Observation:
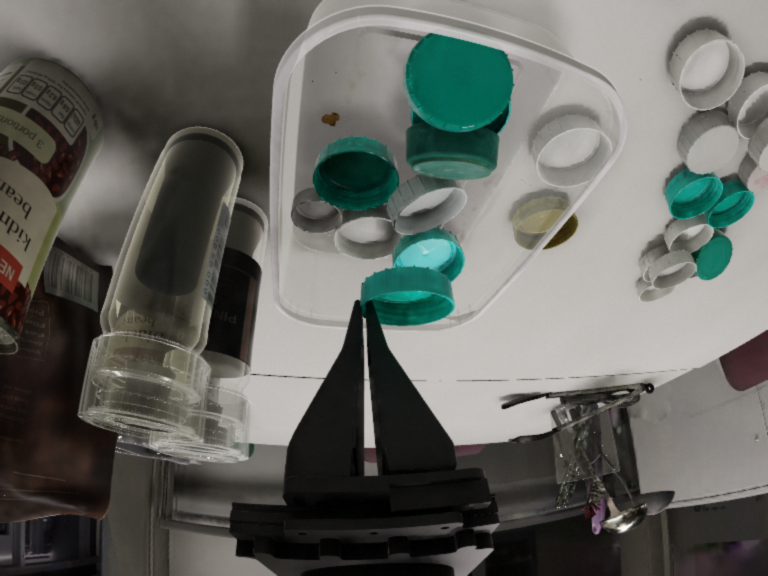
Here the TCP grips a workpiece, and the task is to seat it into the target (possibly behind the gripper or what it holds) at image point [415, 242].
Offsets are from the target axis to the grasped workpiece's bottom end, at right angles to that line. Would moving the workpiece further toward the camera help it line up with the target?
Yes
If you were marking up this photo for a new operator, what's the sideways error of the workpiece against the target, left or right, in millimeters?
Left, 5.4 mm
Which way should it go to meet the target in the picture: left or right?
Right
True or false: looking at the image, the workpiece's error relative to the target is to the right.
False
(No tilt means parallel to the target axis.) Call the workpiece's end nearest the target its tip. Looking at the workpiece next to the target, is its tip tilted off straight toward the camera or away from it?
Its tip is tilted off toward the camera.
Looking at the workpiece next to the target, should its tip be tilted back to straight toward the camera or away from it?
Its tip should be tilted back away from the camera.
